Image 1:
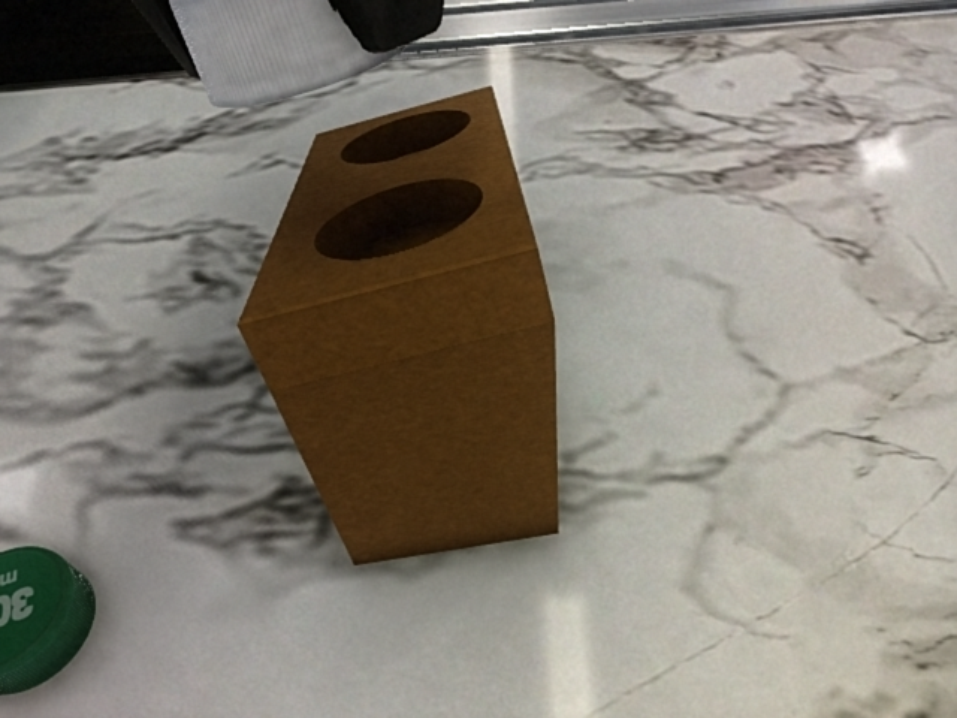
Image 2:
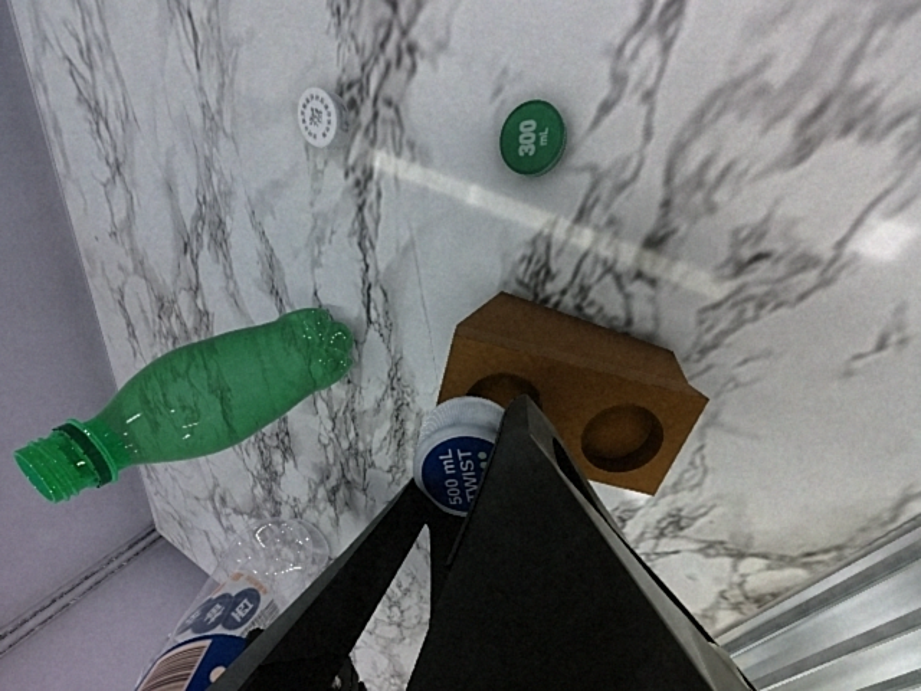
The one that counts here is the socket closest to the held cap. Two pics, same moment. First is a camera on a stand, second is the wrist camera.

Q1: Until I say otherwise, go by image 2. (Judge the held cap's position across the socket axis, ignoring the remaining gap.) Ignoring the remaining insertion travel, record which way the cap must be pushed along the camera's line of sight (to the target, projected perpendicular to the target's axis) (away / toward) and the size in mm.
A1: Away, 7 mm
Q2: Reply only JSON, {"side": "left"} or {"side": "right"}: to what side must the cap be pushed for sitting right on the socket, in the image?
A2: {"side": "right"}
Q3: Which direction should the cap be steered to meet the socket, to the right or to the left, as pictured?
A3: It should be steered to the right.
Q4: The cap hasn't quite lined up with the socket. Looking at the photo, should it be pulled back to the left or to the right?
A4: It should be pulled back to the right.
